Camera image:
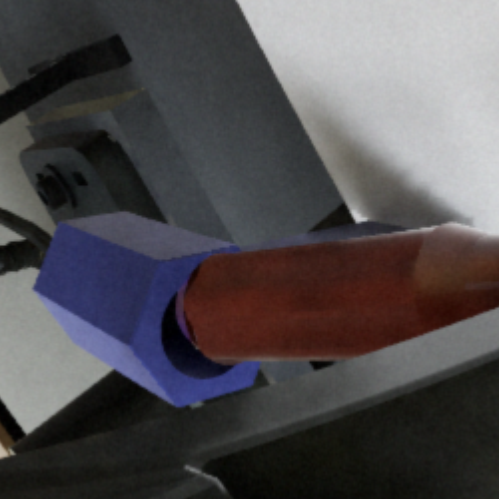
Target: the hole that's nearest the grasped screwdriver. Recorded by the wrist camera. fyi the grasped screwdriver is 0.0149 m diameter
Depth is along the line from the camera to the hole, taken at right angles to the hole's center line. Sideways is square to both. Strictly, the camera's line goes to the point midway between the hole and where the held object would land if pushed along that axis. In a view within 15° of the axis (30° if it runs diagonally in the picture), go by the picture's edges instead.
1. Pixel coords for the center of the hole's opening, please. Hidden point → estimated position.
(208, 327)

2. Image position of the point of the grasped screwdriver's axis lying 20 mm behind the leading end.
(303, 304)

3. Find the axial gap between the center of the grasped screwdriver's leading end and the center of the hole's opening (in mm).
11 mm

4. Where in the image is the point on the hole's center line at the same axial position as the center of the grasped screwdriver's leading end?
(250, 344)

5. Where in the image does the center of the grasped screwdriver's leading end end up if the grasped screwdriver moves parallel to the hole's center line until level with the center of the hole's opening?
(161, 293)

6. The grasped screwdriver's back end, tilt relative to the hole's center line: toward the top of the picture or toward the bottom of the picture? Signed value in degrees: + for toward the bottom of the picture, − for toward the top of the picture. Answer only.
-16

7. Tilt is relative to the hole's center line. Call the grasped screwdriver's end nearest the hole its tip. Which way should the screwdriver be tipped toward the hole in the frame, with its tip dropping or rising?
rising

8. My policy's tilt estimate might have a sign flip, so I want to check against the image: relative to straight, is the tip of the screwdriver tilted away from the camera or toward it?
The tip is tilted toward the camera.

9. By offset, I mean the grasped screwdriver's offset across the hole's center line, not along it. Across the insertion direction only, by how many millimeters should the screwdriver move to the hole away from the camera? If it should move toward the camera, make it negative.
+10 mm

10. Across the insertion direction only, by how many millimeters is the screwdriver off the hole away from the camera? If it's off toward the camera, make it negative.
-10 mm
